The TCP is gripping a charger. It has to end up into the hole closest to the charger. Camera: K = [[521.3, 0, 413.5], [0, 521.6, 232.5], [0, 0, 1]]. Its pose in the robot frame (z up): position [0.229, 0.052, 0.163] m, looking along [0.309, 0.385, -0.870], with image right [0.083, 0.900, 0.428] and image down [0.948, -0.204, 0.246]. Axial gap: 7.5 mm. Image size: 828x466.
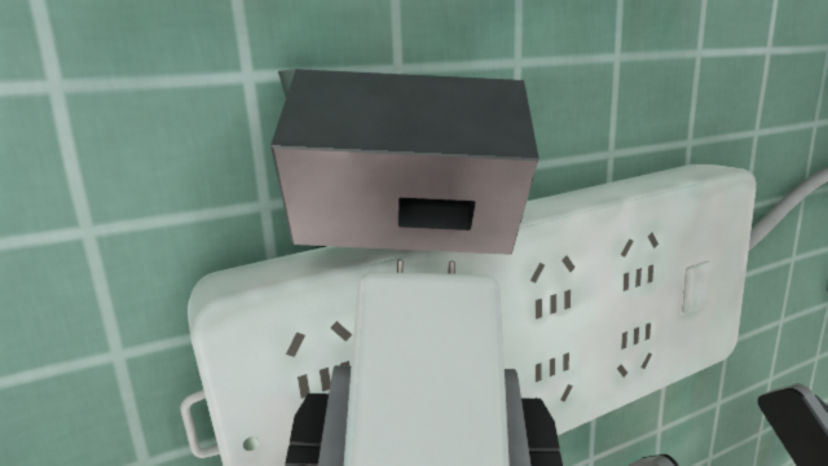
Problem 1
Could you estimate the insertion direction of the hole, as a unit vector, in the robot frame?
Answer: [-0.51, 0.44, -0.74]

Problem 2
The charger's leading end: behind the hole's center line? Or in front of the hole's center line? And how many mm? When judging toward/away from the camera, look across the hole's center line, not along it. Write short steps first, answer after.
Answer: Leading end at [425, 264], hole at [435, 214]
Gap along the axis ≈ 7.5 mm
Pushed straight in, it lands at [426, 241]
Its miss has a component of 27.2 px away from the viewer
Scale that way ≈ 2.64 px/mm
Offset = 27.2 / 2.64 = 10.3 mm
Final answer: 10.3 mm behind

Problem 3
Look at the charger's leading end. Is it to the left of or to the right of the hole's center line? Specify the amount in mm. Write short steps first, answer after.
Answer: Leading end at [425, 264], hole at [435, 214]
Gap along the axis ≈ 7.5 mm
Pushed straight in, it lands at [426, 241]
Its miss has a component of 9.0 px to the left
Scale that way ≈ 3.97 px/mm
Offset = 9.0 / 3.97 = 2.3 mm
Final answer: 2.3 mm left

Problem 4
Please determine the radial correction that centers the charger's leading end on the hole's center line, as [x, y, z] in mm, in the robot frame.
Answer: [-8.6, 0.3, 6.0]

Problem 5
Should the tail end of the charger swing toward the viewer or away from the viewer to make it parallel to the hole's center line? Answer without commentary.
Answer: toward

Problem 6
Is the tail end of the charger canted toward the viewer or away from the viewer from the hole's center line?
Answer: away

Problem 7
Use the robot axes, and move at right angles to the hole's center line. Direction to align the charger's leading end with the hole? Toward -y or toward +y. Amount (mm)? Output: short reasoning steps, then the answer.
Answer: Move to the right ≈ 2.3 mm, along [0.09, 0.88, 0.46]
Move away from the viewer ≈ -10.3 mm, along [0.86, 0.17, -0.48]
y: 2.3 × 0.88 + -10.3 × 0.17 = 0.3 mm
Final answer: 0.3 mm +y

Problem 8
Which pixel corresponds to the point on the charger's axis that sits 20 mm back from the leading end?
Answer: [424, 343]

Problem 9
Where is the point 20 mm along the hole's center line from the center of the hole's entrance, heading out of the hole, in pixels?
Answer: [435, 280]

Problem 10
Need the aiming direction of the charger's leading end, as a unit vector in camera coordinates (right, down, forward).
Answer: [0.02, -0.90, 0.44]

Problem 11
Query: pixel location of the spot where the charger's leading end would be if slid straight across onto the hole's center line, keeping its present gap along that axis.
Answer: [435, 237]

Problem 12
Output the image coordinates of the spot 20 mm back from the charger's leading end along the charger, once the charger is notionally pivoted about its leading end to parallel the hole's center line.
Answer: [424, 334]
